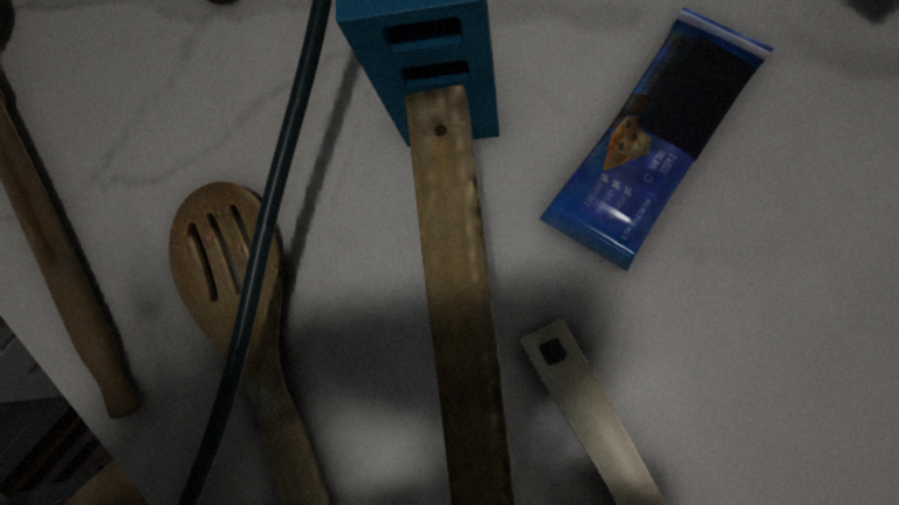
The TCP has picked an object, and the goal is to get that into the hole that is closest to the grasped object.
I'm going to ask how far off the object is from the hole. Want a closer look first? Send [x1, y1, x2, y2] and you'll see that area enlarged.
[280, 0, 560, 280]
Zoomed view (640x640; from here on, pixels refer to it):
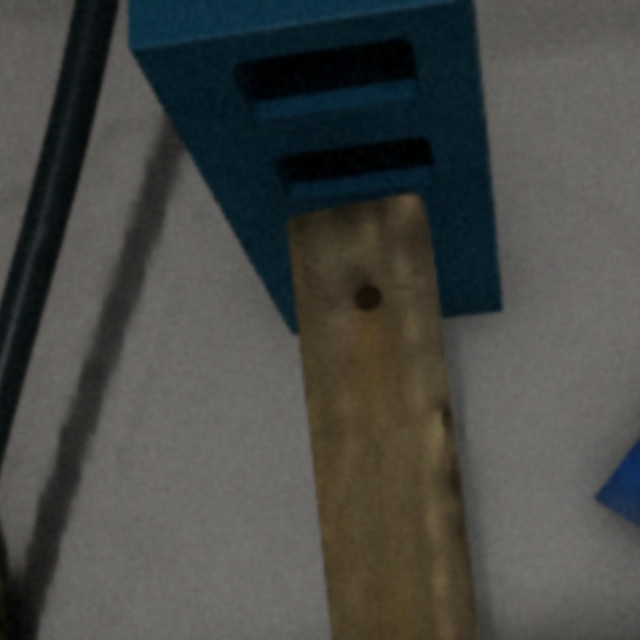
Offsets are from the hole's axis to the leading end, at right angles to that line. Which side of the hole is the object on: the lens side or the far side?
the lens side
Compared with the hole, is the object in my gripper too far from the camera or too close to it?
It's too close to the camera.
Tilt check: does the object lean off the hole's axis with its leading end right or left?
left
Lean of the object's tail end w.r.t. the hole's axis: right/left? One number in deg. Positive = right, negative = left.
3
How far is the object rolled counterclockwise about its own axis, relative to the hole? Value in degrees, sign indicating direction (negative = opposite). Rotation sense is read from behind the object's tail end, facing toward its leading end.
1
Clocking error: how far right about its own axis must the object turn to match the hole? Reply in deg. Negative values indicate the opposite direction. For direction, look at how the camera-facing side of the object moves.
1
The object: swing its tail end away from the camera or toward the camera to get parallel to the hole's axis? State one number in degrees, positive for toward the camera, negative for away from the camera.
-1
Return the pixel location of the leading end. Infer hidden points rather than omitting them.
[356, 214]
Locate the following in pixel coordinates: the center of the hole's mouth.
[355, 169]
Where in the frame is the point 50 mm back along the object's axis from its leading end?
[388, 481]
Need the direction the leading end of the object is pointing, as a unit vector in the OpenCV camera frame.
[-0.11, -0.97, 0.22]
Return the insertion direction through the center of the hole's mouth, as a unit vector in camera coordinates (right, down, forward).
[-0.05, -0.98, 0.20]
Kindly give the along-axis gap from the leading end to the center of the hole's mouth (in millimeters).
12.8 mm
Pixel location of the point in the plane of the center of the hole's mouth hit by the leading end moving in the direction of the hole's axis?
[353, 150]
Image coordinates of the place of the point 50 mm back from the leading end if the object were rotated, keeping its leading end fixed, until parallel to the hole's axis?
[370, 484]
